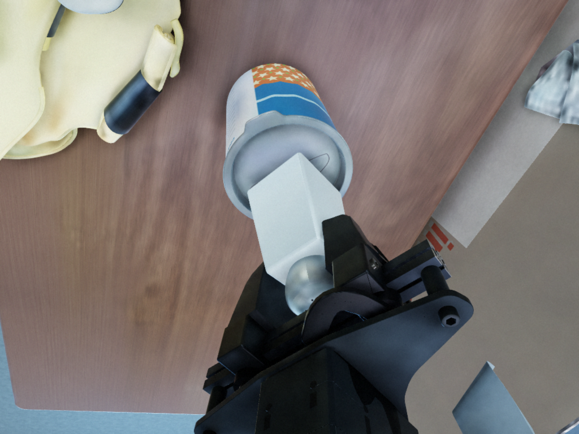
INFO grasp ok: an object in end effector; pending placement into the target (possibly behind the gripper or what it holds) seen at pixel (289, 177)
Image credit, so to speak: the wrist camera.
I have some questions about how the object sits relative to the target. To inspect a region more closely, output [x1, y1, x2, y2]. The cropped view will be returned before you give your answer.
[130, 60, 430, 360]
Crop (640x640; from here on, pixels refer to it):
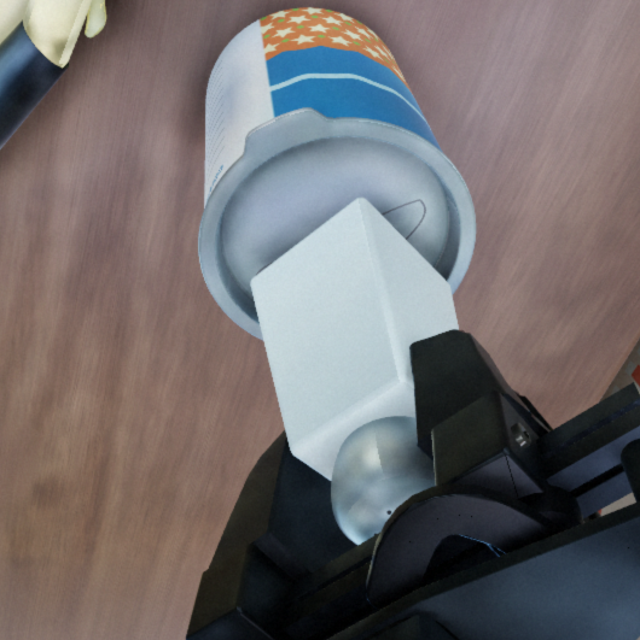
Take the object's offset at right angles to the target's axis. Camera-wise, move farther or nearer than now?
Nearer
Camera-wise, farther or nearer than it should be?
Farther
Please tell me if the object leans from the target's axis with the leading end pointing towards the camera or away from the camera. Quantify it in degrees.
Towards, 2°
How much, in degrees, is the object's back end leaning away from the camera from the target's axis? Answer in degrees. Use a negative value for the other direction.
+2
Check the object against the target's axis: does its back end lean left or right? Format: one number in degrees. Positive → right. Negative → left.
0
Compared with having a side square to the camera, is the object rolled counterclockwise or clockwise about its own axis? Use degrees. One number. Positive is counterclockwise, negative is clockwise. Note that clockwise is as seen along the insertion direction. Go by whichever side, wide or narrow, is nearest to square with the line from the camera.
+29
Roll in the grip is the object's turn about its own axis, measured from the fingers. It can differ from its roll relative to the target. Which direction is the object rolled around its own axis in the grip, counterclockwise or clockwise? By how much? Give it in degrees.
0°
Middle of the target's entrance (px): (339, 249)
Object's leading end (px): (351, 281)
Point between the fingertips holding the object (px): (387, 413)
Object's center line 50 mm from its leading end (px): (385, 432)
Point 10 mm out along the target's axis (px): (344, 273)
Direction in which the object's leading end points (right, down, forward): [-0.12, -0.65, 0.75]
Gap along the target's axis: 2.3 mm
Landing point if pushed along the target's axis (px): (350, 276)
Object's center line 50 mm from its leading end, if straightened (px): (382, 428)
